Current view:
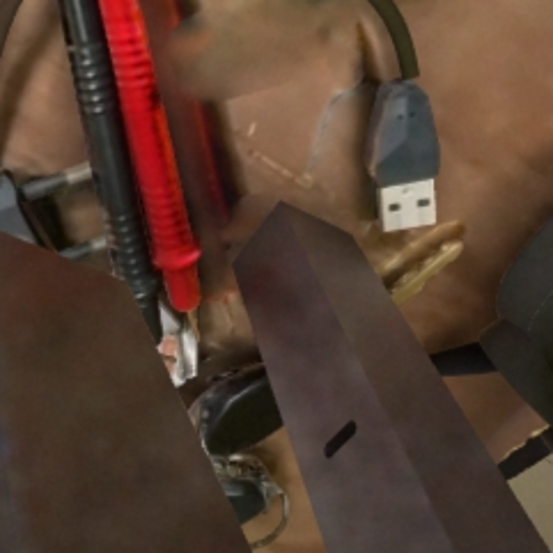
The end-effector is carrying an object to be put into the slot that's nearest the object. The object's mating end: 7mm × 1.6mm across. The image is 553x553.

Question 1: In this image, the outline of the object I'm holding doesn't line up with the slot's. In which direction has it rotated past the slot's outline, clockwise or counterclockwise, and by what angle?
Counterclockwise, 9°.
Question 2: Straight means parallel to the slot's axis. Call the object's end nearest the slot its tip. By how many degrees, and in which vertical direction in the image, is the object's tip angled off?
8° up
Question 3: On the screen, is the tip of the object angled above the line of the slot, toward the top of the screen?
Yes
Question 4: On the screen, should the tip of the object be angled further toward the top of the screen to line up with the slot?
No
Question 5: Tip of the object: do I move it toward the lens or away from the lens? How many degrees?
Toward the lens, 11°
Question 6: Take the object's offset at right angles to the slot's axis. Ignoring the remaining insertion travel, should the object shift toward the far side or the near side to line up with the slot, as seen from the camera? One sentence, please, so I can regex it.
It should shift toward the far side.
